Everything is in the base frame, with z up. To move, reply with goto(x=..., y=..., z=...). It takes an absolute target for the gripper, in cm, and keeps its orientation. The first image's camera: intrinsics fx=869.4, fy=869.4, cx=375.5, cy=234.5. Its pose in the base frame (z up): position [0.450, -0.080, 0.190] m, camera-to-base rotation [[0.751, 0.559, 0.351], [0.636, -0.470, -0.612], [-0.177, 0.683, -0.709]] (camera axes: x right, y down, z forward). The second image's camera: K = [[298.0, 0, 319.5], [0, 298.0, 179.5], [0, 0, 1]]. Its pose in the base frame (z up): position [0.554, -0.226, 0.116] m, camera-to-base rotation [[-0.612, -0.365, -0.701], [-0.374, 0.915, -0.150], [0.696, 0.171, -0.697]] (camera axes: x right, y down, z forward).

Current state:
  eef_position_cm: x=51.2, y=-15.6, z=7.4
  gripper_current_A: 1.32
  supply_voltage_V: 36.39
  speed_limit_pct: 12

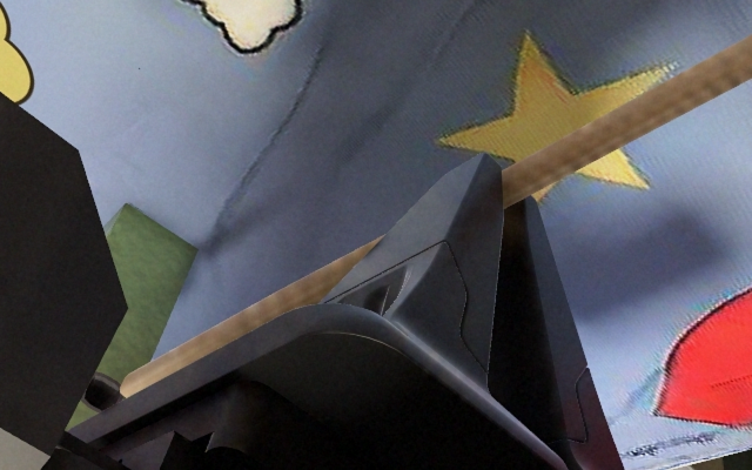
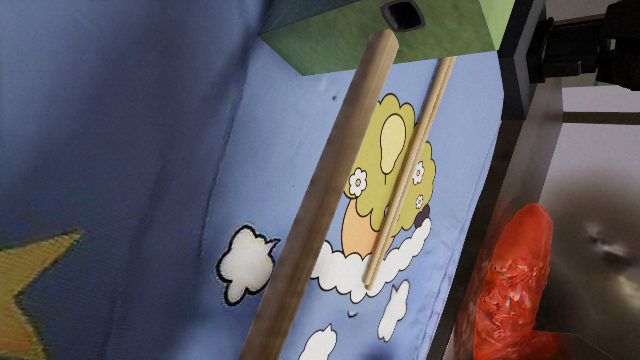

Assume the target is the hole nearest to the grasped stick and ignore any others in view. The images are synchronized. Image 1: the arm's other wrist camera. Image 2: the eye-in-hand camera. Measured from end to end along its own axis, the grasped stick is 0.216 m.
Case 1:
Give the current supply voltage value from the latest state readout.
36.39 V

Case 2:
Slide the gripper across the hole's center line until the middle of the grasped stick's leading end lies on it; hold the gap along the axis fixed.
goto(x=50.8, y=-15.6, z=7.3)

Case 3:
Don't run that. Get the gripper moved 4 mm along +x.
goto(x=51.6, y=-15.6, z=7.4)
